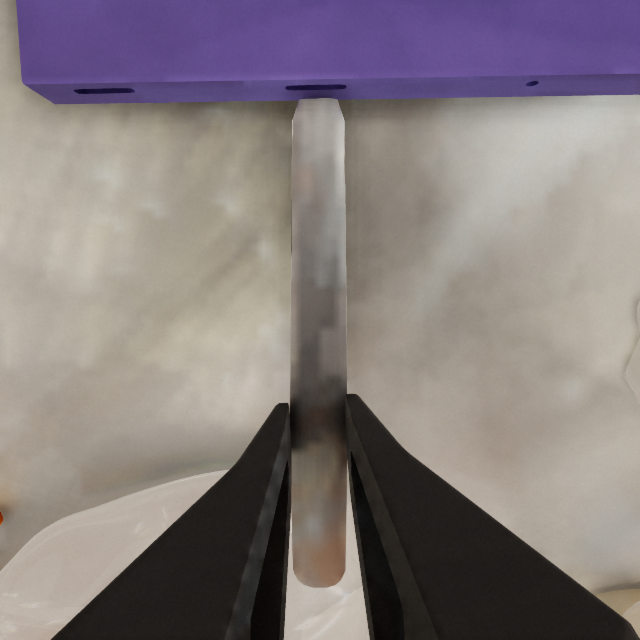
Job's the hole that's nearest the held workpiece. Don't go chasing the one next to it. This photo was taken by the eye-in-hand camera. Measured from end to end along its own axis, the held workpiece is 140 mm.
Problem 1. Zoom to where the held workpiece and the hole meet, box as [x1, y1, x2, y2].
[190, 70, 420, 300]
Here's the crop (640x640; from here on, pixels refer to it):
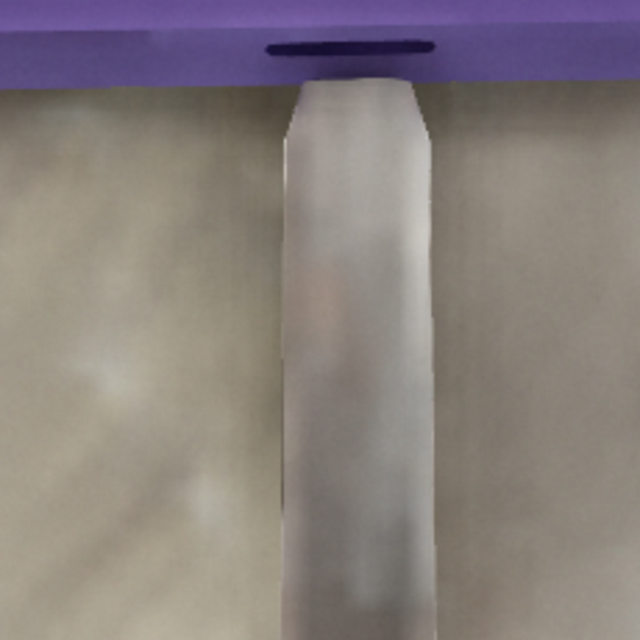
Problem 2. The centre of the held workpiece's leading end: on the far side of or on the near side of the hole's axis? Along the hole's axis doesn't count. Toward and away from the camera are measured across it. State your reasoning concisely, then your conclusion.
Leading end at (356, 79), hole at (350, 48)
Gap along the axis ≈ 0.6 mm
Pushed straight in, it lands at (356, 71)
Its miss has a component of 22.6 px to the far side
Scale that way ≈ 6.08 px/mm
Offset = 22.6 / 6.08 = 3.7 mm
Answer: far side
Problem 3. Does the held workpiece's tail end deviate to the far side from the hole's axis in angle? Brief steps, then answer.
If it were straight, the held workpiece would be seen about 68° from end-on
It's seen about 83° from end-on
Its tail end leans 83 - 68 = 15° to the far side, so its leading end points to the near side
Answer: yes
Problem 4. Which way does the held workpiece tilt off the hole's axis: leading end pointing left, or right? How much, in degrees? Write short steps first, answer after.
Leading end at (356, 79)
30 mm back along its center line: (357, 482)
If it were straight, that would be at (359, 486)
The difference has a component of 2.1 px left
At about 12.48 px/mm, that's 2.1 / 12.48 = 0.2 mm
Its tail end leans asin(0.2 / 30) = 0° that way
Answer: 0°
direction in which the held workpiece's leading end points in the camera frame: [0.00, -0.94, -0.35]
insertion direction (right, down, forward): [-0.01, -1.00, -0.09]
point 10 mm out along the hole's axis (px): (351, 193)
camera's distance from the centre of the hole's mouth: 9.6 cm
